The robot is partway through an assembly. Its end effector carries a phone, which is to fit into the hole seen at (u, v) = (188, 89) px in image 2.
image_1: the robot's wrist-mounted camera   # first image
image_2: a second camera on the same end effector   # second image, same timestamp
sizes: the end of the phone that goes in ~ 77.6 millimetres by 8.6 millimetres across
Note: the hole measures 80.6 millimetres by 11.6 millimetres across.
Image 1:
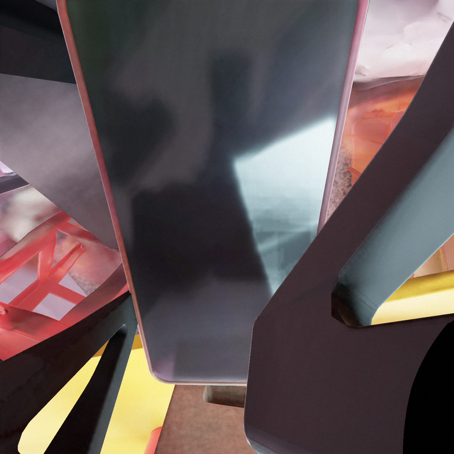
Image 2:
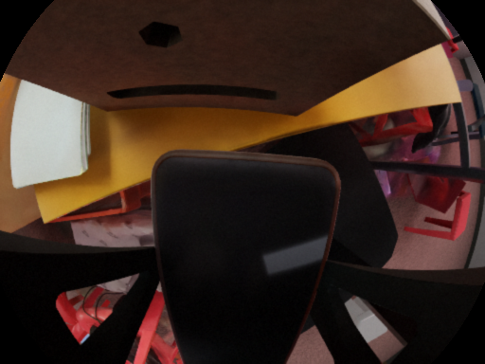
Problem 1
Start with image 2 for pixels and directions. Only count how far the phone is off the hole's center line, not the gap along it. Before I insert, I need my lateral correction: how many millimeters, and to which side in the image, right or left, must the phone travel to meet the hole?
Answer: 26.6 mm, left
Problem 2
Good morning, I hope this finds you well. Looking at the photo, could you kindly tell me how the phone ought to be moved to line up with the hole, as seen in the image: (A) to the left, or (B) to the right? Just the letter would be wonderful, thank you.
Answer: A
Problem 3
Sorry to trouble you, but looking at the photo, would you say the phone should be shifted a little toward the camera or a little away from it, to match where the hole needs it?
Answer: away
